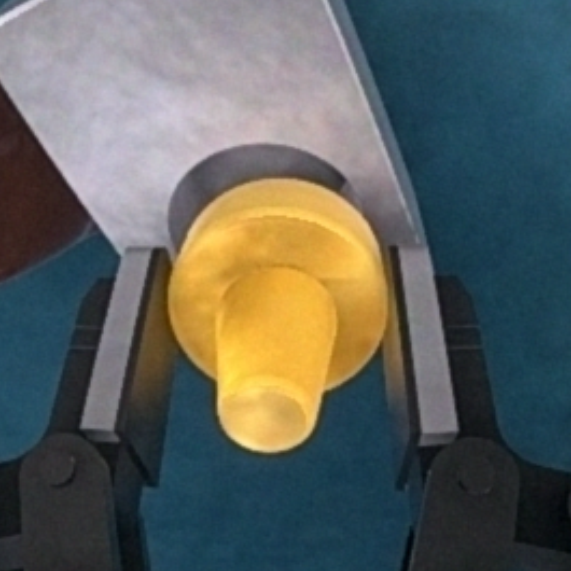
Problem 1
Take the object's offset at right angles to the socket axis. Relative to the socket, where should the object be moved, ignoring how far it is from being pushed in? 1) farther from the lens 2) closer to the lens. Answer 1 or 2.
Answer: 2

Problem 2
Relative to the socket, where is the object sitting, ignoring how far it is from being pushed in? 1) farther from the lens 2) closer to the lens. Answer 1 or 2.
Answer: 1

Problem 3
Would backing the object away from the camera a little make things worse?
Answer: Yes

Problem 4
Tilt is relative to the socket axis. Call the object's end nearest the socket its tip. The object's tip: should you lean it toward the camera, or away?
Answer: toward

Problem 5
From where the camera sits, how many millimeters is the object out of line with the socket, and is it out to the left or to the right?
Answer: 4 mm, to the right

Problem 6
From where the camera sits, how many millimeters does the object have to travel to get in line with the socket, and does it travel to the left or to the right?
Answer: 4 mm, to the left

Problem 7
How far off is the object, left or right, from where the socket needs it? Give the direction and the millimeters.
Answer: 4 mm right

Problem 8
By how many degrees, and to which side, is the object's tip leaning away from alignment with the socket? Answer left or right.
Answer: 2 degrees, right

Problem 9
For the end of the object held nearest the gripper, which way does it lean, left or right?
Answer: left
